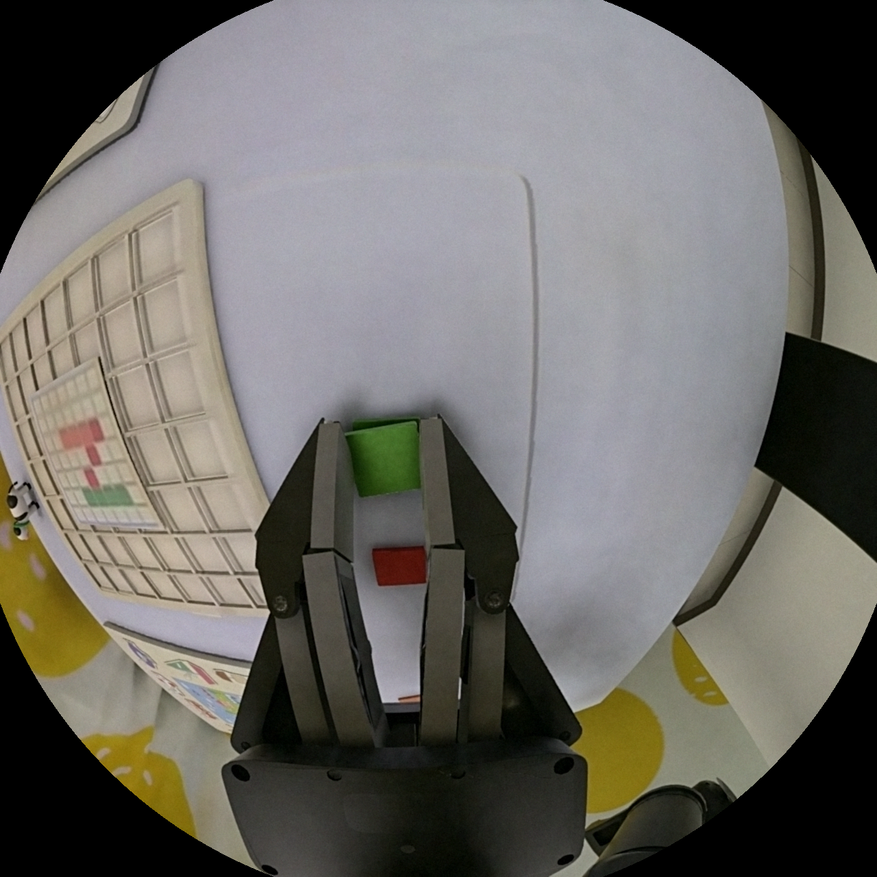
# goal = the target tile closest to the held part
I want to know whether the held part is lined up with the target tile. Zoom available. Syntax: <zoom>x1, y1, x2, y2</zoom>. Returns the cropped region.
<zoom>290, 360, 450, 520</zoom>
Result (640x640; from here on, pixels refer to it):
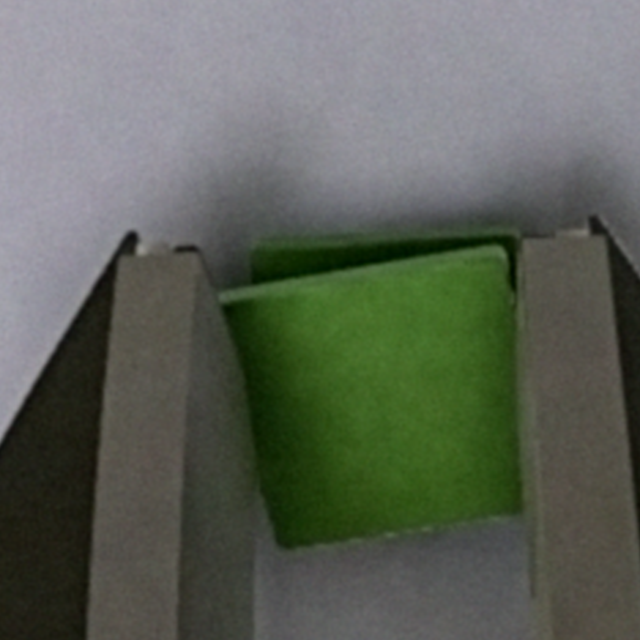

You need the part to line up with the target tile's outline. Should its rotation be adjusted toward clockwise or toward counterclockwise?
It should be adjusted toward clockwise.

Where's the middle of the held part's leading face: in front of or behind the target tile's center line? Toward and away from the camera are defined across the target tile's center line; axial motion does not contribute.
in front

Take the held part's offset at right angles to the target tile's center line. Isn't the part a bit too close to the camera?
Yes

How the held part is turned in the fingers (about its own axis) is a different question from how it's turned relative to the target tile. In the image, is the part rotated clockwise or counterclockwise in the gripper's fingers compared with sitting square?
counterclockwise

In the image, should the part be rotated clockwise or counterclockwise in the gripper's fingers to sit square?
clockwise

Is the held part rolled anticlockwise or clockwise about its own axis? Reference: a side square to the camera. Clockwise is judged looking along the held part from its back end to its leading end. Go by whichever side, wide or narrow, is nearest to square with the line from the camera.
anticlockwise
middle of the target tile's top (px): (392, 365)
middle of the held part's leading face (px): (384, 397)
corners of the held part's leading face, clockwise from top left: (210, 292), (503, 241), (548, 493), (282, 535)
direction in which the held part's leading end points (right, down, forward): [-0.11, -0.43, 0.90]
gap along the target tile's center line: 11.0 mm
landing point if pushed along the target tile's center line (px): (387, 346)
